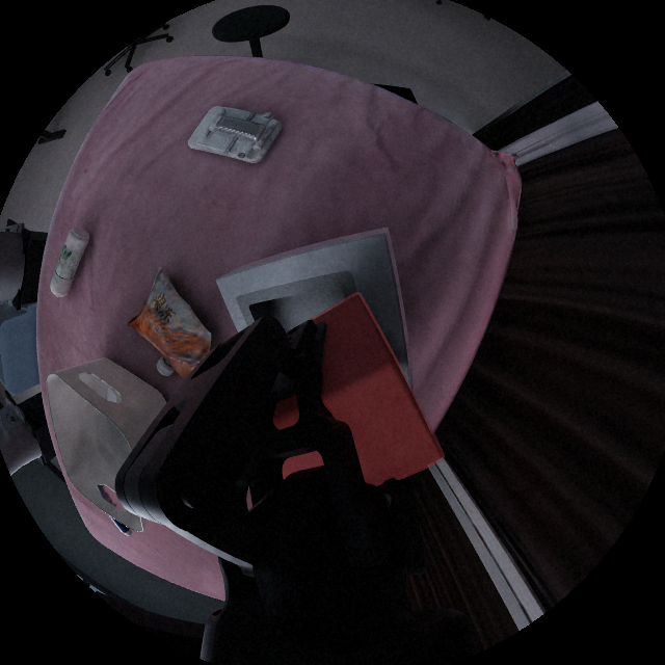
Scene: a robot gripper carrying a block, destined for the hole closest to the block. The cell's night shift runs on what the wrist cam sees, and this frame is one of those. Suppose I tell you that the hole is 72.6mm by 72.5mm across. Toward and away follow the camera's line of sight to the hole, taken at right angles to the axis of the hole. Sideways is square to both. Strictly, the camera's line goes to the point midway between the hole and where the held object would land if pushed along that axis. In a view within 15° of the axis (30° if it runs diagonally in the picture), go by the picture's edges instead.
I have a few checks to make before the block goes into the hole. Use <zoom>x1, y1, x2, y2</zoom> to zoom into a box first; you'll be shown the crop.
<zoom>180, 130, 530, 480</zoom>
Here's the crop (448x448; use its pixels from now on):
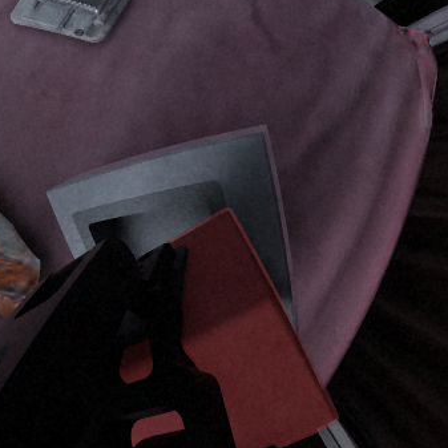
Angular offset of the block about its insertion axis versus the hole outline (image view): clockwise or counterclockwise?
counterclockwise
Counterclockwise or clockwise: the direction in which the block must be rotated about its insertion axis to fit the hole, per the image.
clockwise
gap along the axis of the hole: 18 mm
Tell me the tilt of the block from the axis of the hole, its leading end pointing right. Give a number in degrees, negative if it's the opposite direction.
-15
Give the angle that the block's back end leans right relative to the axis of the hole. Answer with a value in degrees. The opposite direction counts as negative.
15
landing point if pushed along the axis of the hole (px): (207, 278)
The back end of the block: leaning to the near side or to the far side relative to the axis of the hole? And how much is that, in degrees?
near side, 11°
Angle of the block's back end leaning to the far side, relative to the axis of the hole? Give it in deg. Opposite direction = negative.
-11
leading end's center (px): (199, 299)
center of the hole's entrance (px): (161, 272)
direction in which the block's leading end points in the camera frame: [-0.06, -0.45, 0.89]
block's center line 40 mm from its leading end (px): (206, 356)
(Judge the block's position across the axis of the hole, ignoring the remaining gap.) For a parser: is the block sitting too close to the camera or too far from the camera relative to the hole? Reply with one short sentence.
It is too close to the camera.
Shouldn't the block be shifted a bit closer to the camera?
No
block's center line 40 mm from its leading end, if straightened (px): (174, 358)
